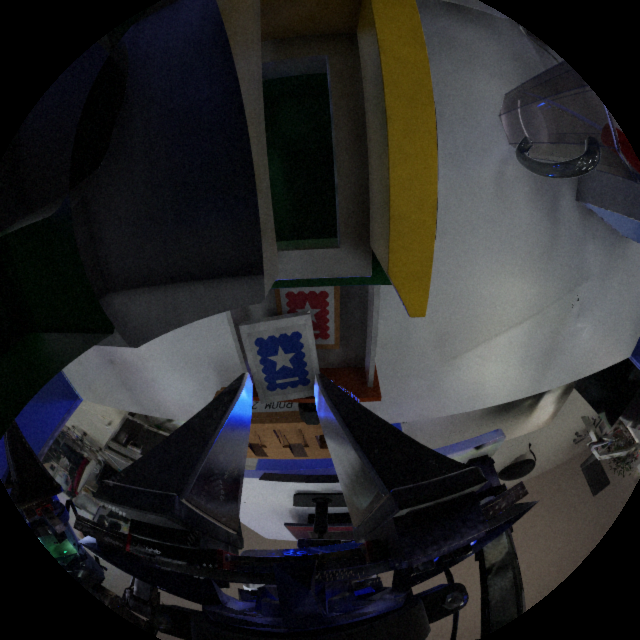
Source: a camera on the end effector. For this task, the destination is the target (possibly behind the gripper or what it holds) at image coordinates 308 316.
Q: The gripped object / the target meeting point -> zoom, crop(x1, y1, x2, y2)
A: crop(200, 210, 430, 440)
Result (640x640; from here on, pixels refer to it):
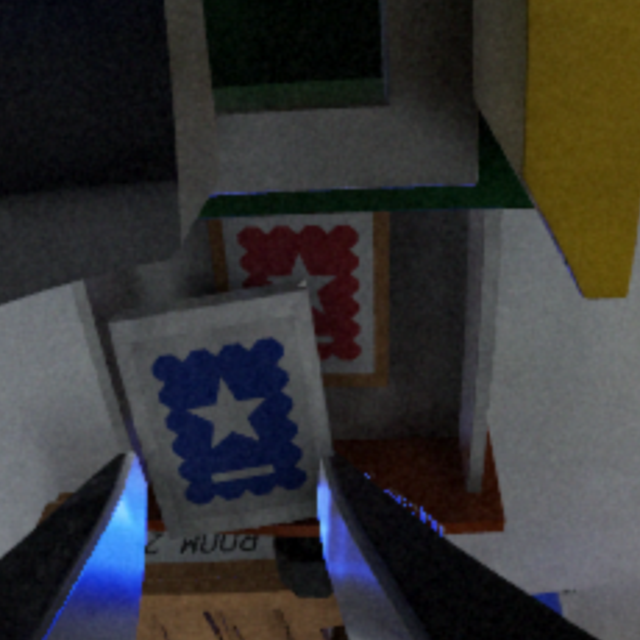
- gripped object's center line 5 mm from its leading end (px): (231, 423)
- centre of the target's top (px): (302, 296)
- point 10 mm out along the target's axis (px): (297, 326)
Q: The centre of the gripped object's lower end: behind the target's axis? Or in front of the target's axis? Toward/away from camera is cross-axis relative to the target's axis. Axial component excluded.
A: behind
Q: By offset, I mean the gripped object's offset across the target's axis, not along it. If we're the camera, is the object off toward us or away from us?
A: away from us
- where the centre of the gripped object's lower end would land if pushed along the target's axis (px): (248, 350)
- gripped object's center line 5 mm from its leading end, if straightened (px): (226, 429)
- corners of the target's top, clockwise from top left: (205, 190), (392, 188), (388, 389), (229, 387)
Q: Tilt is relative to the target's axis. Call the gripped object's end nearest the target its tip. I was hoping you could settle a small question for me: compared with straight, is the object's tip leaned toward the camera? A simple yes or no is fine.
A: No
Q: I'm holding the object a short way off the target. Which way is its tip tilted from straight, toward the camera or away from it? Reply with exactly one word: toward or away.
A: away
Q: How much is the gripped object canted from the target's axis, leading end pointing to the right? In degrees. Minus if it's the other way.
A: -6.9
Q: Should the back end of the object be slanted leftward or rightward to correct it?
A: It should be slanted leftward.
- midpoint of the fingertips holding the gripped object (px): (246, 468)
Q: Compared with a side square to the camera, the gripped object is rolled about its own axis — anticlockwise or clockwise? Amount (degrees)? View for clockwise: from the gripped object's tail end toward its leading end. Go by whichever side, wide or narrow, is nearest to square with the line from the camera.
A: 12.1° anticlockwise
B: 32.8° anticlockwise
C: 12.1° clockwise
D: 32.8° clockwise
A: A
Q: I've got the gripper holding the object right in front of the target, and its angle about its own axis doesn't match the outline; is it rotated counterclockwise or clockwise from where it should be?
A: It's rotated 5.9° counterclockwise from where it should be.
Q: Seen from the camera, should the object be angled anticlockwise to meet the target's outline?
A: No
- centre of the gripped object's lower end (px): (231, 410)
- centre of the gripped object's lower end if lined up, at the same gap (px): (292, 353)
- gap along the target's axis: 18.0 mm
